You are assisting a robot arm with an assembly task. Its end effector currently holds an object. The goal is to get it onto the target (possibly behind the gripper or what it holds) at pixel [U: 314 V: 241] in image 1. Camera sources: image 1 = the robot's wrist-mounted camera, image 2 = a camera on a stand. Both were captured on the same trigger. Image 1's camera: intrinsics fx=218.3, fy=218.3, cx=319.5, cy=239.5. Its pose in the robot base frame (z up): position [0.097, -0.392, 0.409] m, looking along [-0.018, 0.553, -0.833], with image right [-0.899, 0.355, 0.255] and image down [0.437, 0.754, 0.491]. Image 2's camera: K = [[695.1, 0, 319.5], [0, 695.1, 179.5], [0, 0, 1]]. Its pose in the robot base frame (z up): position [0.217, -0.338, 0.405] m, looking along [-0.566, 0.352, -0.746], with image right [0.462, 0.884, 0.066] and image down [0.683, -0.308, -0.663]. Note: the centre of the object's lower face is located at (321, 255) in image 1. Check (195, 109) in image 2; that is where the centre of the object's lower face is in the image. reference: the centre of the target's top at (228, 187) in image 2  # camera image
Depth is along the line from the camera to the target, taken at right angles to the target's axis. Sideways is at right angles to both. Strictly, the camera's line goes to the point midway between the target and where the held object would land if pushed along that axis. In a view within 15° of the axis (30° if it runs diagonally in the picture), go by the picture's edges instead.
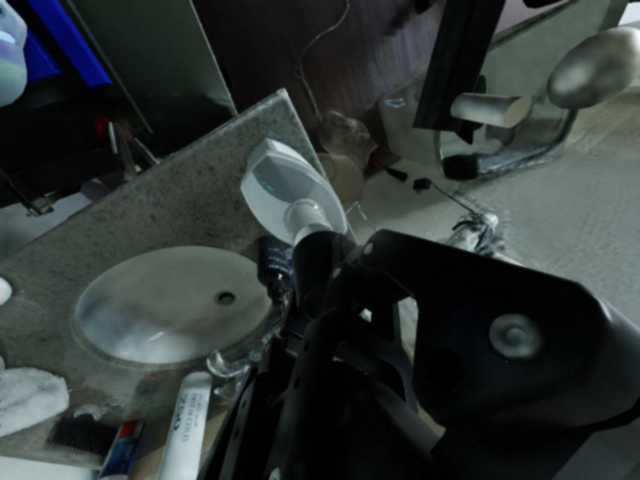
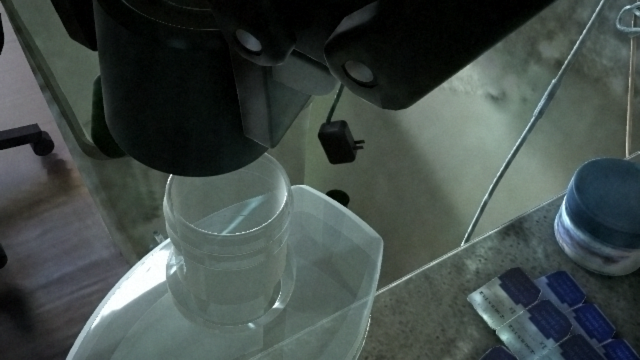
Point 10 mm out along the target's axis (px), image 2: (227, 163)
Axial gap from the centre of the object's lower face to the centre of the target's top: 31.3 mm
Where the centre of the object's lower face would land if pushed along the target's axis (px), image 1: (311, 234)
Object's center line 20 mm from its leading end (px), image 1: (327, 276)
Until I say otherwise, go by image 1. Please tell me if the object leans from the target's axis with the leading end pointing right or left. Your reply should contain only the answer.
Right
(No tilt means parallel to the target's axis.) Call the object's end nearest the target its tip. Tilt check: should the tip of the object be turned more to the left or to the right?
left
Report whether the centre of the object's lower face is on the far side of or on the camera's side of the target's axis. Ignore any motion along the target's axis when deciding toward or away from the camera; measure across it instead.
Camera's side
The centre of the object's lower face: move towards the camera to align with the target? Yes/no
No
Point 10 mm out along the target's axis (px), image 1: (317, 247)
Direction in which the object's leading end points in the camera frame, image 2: [-0.16, 0.60, 0.79]
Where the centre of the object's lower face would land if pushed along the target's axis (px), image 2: (203, 194)
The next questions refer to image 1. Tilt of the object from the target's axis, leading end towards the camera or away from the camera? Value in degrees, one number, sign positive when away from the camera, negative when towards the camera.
-3
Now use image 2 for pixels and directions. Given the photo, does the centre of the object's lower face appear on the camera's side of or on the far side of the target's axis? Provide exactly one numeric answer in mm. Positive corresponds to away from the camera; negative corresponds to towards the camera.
-1.8
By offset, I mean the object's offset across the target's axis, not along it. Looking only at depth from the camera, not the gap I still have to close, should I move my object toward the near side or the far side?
Toward the far side.
